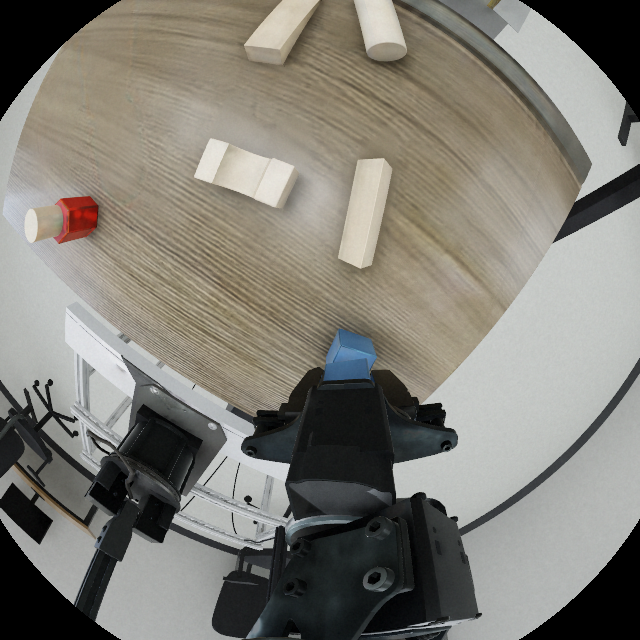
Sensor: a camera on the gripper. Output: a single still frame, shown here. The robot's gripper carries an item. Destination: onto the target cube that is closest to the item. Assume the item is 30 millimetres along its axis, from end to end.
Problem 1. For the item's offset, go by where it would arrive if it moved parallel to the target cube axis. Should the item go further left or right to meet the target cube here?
right
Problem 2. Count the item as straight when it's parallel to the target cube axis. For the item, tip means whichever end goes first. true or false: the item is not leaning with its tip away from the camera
false
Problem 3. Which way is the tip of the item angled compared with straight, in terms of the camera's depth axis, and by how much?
Away from the camera, 8.1°
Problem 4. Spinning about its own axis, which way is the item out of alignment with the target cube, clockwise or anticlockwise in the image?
It's out anticlockwise.
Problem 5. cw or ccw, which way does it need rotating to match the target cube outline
cw
